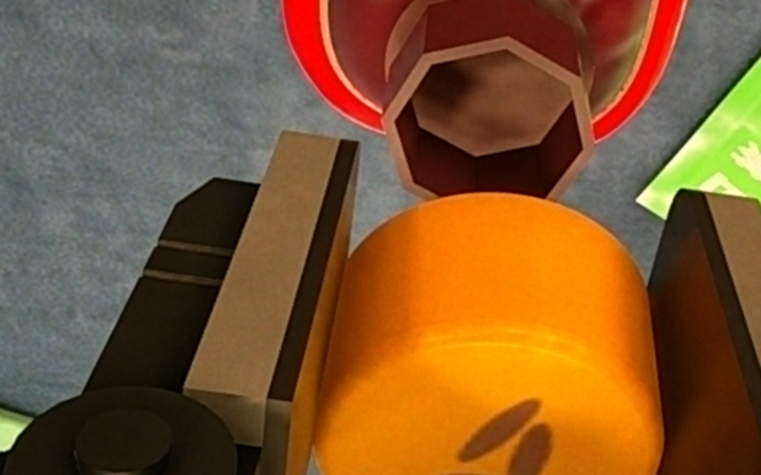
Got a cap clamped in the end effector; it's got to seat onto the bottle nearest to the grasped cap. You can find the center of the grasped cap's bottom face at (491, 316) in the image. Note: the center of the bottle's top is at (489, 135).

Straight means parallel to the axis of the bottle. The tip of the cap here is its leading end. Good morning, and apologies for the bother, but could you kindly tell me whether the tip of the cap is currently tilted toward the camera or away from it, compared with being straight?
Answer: Toward
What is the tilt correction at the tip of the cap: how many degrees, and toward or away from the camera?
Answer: 5° away from the camera
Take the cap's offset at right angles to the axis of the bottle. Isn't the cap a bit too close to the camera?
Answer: No
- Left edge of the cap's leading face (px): (334, 314)
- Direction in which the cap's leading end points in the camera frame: [0.01, -0.61, 0.79]
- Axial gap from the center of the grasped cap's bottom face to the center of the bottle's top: 28.5 mm
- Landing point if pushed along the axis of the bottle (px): (491, 165)
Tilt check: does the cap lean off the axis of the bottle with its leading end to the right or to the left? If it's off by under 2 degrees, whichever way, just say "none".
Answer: none
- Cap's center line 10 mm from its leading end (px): (489, 392)
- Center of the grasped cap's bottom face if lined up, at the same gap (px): (489, 282)
